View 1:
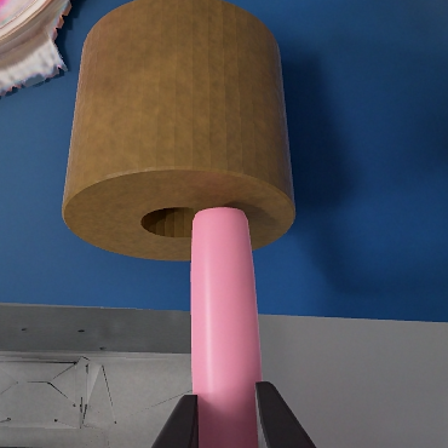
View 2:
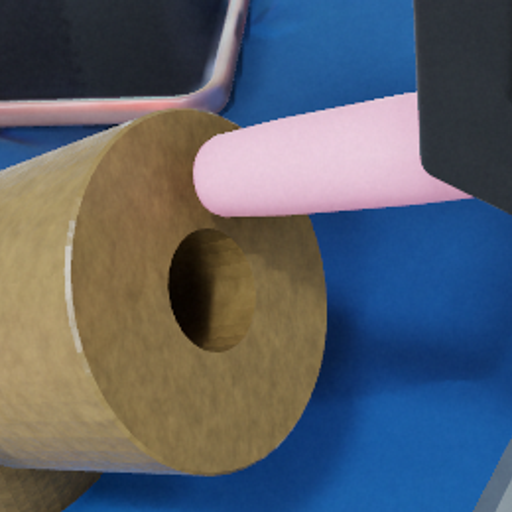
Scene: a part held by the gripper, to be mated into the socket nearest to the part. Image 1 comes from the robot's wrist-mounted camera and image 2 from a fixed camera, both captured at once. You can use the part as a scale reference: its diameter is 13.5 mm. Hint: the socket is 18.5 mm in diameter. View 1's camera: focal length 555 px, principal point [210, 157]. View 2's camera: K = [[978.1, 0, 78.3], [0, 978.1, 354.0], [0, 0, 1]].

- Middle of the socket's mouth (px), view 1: [179, 223]
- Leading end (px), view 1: [219, 214]
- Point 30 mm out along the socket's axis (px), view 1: [177, 354]
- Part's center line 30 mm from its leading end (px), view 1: [226, 363]
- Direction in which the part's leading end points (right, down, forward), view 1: [-0.04, -0.93, 0.37]
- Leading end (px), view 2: [216, 177]
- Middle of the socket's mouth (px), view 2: [213, 290]
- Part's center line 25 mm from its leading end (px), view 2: [373, 155]
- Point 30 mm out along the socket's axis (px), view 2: [388, 261]
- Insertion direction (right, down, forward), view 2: [-0.62, 0.07, 0.78]
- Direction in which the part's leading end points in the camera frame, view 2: [-0.70, -0.02, 0.71]
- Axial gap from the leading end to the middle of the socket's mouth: 3.7 mm
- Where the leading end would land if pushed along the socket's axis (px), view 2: [198, 182]
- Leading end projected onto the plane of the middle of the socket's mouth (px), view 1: [219, 199]

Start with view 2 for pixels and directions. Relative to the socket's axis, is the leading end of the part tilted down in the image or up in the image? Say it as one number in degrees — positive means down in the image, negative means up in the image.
-6

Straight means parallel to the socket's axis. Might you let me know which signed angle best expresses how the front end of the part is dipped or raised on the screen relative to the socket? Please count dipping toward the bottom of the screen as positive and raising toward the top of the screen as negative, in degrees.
-6°

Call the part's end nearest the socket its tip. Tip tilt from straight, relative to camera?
5° toward the camera.

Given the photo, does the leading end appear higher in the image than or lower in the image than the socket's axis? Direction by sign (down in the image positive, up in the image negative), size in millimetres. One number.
-16.1

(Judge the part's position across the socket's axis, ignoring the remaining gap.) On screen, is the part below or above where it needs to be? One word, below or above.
above

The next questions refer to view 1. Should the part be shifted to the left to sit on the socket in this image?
Yes

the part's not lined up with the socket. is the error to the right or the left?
to the right

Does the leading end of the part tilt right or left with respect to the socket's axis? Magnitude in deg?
Left, 1°

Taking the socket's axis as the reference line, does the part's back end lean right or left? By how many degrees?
Right, 1°
